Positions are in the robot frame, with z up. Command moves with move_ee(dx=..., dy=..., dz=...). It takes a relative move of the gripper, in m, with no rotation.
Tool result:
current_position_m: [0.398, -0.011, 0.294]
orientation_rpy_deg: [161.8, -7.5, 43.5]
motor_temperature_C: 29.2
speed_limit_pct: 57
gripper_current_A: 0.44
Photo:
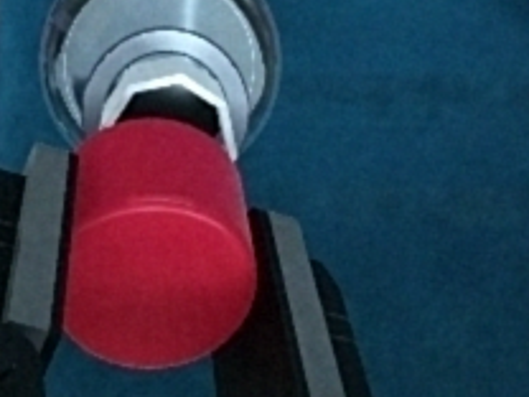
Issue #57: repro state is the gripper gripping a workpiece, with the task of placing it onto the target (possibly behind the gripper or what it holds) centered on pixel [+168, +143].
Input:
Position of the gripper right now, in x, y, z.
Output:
[0.398, -0.011, 0.294]
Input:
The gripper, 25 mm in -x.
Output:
move_ee(dx=-0.025, dy=0.000, dz=0.000)
